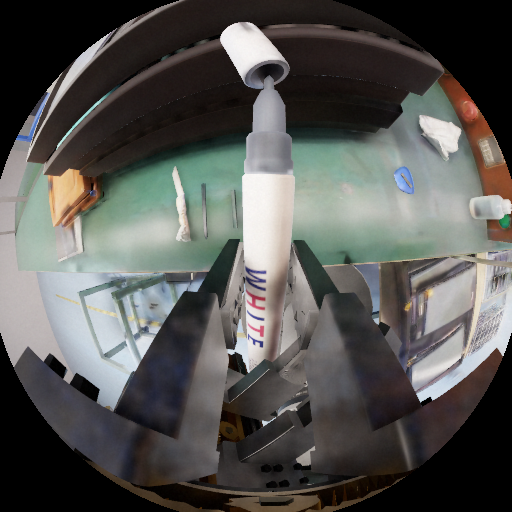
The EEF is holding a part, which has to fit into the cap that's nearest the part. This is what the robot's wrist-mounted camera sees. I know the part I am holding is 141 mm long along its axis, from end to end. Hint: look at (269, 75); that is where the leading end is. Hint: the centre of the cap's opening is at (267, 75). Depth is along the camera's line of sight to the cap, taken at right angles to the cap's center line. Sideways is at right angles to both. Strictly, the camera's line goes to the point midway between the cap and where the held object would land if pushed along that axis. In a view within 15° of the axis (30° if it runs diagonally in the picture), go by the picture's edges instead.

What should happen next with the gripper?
Tilt the part's tail end 24.0° to the right and 6.0° toward the viewer, pivoting on its leading end. Then guide it straight in.
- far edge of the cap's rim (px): (272, 83)
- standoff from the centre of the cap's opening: 0.3 mm
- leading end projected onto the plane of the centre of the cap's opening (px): (268, 75)
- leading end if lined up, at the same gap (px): (267, 75)
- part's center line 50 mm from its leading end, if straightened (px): (333, 220)
